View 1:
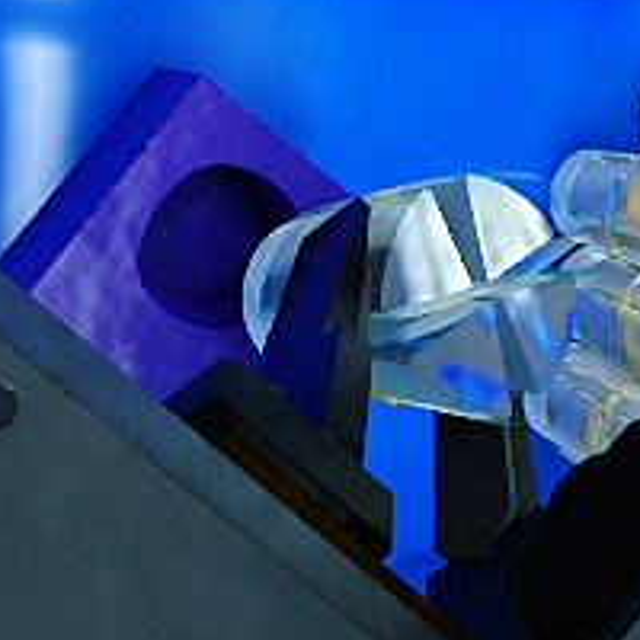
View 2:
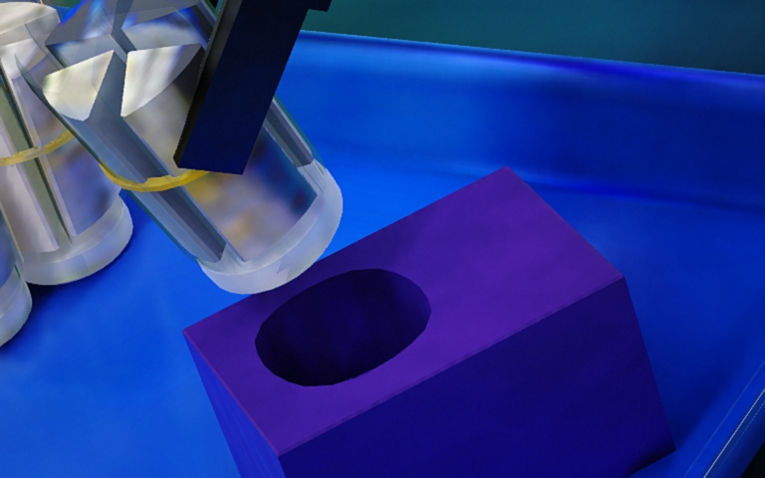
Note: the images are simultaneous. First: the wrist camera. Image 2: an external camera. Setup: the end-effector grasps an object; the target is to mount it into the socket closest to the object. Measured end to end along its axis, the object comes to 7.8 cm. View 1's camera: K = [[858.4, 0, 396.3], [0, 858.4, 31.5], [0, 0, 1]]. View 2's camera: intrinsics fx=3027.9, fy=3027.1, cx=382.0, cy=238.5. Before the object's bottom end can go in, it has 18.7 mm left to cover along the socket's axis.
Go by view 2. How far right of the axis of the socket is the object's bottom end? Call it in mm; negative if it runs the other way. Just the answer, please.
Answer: -6.9
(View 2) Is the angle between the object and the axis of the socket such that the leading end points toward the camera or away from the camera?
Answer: Away
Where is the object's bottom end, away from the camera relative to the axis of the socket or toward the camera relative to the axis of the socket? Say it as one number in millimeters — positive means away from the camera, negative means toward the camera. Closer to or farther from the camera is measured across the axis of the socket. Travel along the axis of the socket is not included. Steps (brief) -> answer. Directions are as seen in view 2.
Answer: View 2: leading end at [276, 233], socket at [342, 326]
View 1: leading end at [310, 294], socket at [222, 246]
Let g be the gap along the axis, d the offset away from view 2's camera, and s the offset to the right in view 2
s ≈ -6.9 mm
In view 2 it looks 25.3 mm out along the axis: 0.82 g + 0.57 d = 25.3
In view 1 it looks 23.8 mm out along the axis: 0.36 g + 0.92 d - 0.14 s = 23.8
Solving: g = 18.7 mm, d = 17.5 mm
=> +17.5
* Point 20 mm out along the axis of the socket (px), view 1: [246, 266]
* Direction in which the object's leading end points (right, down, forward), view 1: [-0.54, 0.25, 0.80]
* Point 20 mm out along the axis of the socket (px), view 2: [317, 257]
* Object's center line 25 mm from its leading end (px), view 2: [221, 166]
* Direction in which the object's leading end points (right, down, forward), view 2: [0.47, 0.60, 0.65]
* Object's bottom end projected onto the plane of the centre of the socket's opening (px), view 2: [299, 296]
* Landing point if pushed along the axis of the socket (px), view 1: [283, 274]
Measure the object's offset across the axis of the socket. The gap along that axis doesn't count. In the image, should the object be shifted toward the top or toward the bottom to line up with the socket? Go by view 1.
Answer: Toward the top
